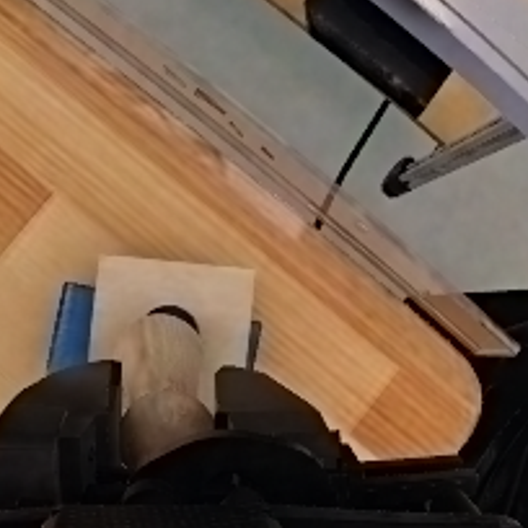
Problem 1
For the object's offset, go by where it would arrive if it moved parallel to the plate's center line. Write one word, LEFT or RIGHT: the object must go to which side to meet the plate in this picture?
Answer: RIGHT
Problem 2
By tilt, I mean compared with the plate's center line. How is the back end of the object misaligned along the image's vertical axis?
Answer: Tilted down
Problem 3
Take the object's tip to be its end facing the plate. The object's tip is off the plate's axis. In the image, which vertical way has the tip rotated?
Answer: Up
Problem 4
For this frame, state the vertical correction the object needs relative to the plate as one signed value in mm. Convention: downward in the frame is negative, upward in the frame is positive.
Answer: +5 mm
